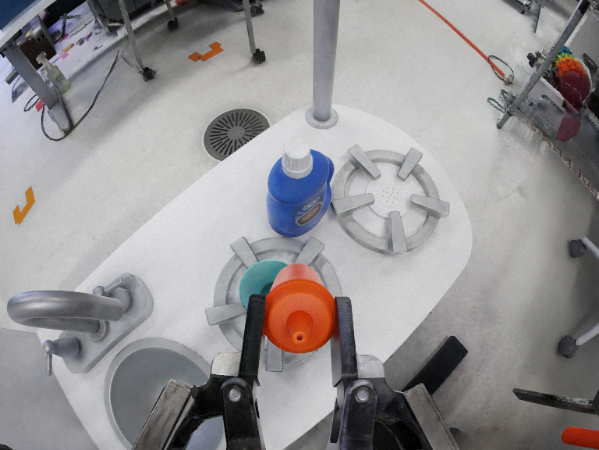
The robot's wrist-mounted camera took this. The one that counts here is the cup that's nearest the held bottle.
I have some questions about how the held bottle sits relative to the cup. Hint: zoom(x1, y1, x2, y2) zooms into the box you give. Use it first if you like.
zoom(180, 170, 430, 420)
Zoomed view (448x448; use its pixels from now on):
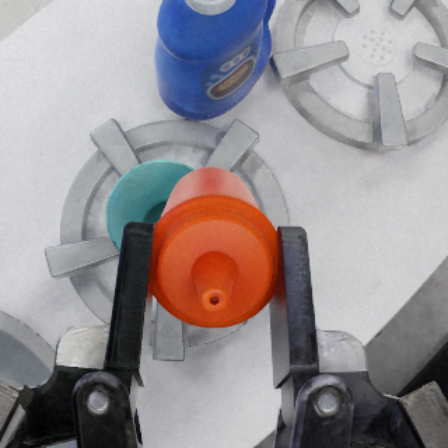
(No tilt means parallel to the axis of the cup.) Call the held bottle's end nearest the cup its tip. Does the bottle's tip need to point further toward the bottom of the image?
Yes
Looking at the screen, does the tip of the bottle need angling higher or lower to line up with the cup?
Lower
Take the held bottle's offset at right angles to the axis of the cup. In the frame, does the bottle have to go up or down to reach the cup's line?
It has to go down in the frame.
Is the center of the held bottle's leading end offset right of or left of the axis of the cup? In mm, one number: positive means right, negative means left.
21.1
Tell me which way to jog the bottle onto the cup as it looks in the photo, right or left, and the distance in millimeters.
Left, 21.1 millimeters
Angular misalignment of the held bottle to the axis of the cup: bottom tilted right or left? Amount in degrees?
Left, 2°
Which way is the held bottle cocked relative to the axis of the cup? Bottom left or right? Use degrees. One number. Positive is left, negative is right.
2
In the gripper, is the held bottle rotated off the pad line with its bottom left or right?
Right
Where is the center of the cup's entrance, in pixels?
(161, 214)
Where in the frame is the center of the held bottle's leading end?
(210, 209)
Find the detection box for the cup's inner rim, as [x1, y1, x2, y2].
[108, 162, 215, 268]
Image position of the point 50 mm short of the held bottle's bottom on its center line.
(212, 234)
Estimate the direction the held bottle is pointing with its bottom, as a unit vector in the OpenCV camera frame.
[-0.02, 0.05, 1.00]
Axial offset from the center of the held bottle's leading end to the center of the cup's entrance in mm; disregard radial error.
Hard to tell from nearly end-on: roughly 0 to 12 mm. A look from the side would settle it.
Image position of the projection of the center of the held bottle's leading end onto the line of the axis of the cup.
(159, 211)
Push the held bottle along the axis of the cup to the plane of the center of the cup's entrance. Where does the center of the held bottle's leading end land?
(211, 211)
